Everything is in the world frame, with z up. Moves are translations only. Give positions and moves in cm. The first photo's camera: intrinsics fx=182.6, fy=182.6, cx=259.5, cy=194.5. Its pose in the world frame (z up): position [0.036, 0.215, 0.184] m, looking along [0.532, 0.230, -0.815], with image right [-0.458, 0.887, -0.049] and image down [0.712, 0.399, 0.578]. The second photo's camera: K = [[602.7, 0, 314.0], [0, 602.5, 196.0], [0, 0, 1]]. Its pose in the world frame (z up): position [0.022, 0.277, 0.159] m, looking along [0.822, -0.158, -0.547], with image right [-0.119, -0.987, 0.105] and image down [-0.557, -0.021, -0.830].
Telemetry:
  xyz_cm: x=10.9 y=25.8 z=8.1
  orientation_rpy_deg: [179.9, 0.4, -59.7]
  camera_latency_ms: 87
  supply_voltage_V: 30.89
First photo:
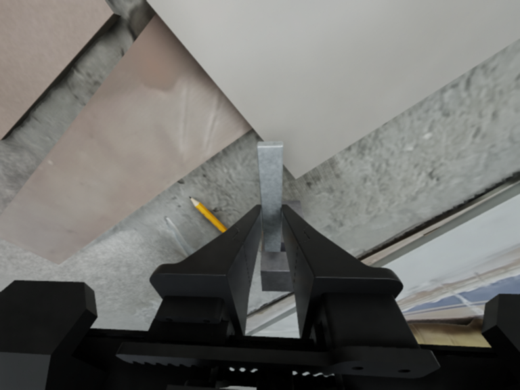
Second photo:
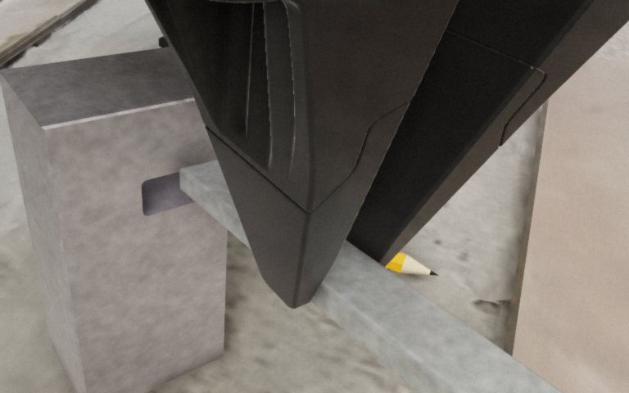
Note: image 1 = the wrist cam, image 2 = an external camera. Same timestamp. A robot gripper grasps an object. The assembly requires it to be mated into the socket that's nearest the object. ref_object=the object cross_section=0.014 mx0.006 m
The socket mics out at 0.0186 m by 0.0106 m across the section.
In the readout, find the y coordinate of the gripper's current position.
25.8
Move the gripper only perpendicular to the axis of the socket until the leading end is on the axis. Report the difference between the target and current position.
x=-0.3 y=0.5 z=-0.6
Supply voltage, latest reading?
30.89 V
